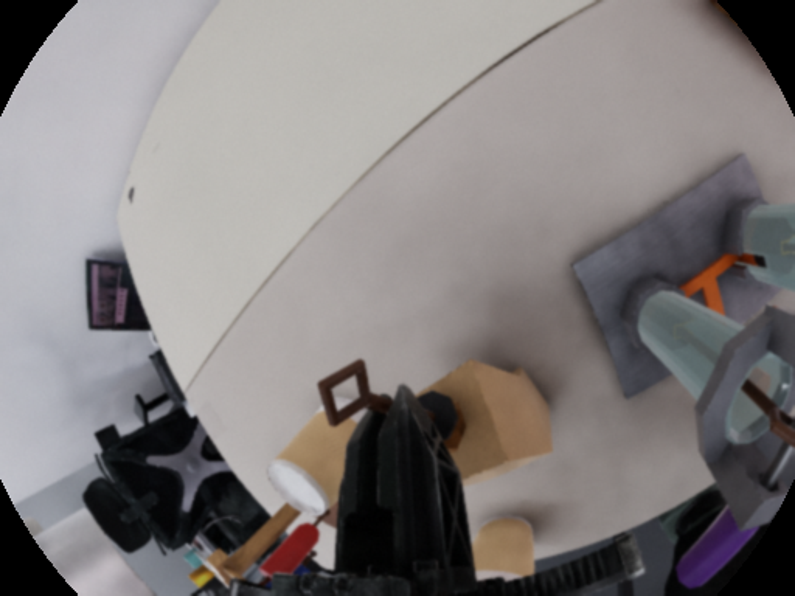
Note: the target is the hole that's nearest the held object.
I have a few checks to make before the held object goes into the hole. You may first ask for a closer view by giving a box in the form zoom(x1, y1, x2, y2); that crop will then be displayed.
zoom(200, 230, 540, 570)
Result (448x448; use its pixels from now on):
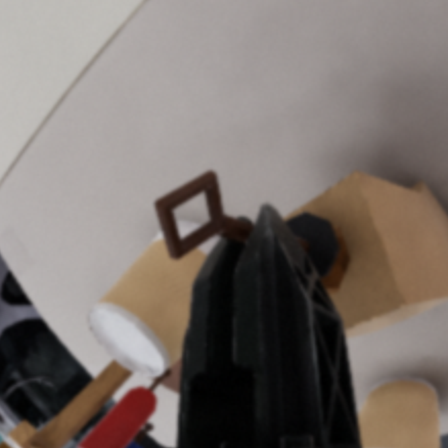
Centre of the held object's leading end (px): x=306, y=248
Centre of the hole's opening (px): x=313, y=260
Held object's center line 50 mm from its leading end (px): x=214, y=222
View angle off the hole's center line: 39.3°
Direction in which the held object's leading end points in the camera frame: [0.54, 0.45, 0.71]
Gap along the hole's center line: 7.7 mm
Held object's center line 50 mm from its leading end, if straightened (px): x=182, y=231
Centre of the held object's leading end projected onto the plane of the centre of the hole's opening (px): x=320, y=250
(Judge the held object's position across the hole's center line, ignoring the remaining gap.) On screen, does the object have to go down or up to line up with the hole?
Down
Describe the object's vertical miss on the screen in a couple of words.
Too far up
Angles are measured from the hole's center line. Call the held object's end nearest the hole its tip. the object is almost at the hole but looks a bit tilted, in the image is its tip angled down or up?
its tip is angled down.
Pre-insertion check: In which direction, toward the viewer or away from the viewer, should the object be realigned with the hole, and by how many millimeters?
Away from the viewer, 2.5 mm
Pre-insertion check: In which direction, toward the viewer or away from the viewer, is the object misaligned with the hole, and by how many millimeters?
Toward the viewer, 2.5 mm
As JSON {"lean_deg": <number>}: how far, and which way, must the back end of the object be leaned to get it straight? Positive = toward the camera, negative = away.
{"lean_deg": -13.4}
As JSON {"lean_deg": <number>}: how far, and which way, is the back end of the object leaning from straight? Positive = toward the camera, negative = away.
{"lean_deg": 13.4}
